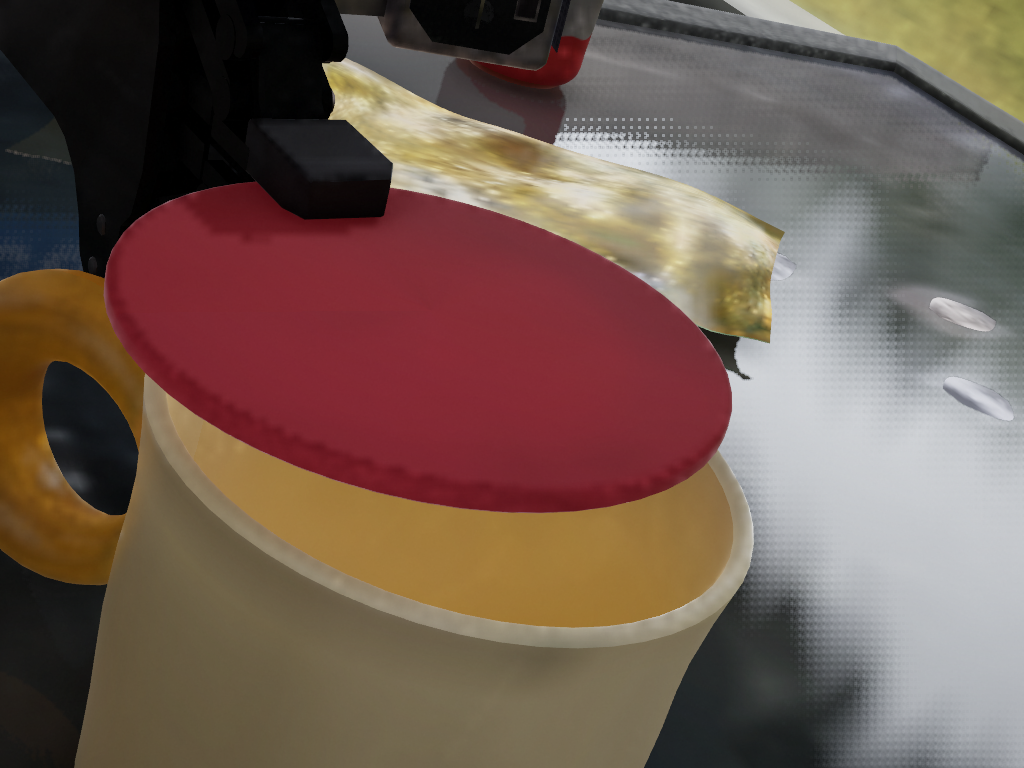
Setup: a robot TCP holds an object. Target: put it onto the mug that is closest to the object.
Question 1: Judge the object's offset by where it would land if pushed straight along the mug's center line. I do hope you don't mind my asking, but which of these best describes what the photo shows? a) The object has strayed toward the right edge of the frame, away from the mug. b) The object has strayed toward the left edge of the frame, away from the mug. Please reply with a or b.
b
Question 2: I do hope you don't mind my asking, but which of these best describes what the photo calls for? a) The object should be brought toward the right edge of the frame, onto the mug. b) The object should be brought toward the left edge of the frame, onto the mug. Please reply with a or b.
a
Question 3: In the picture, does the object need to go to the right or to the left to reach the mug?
It needs to go to the right.
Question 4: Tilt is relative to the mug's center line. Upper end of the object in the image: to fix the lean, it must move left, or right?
right
